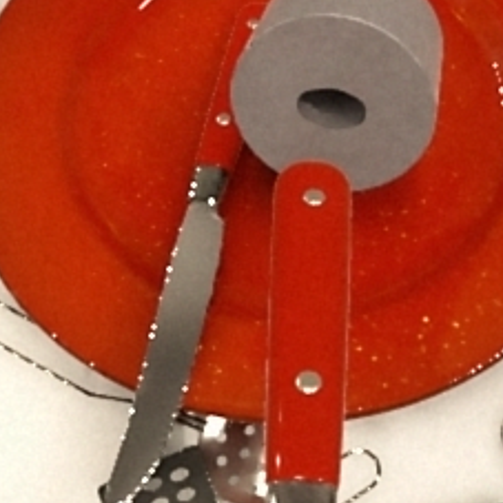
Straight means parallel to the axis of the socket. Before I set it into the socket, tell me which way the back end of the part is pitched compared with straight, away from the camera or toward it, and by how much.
Away from the camera by 4°
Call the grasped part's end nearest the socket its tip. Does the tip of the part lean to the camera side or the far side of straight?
It leans to the camera side, by 4°.
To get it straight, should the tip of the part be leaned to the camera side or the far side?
Lean it 4° to the far side.
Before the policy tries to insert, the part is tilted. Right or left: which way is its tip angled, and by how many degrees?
Left, 10 degrees
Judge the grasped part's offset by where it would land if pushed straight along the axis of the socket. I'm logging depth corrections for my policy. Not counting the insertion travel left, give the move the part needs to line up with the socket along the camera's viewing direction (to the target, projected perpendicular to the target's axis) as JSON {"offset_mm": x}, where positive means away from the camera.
{"offset_mm": 5}
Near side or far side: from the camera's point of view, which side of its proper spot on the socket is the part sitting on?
Near side
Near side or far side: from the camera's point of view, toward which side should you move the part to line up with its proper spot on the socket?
Far side
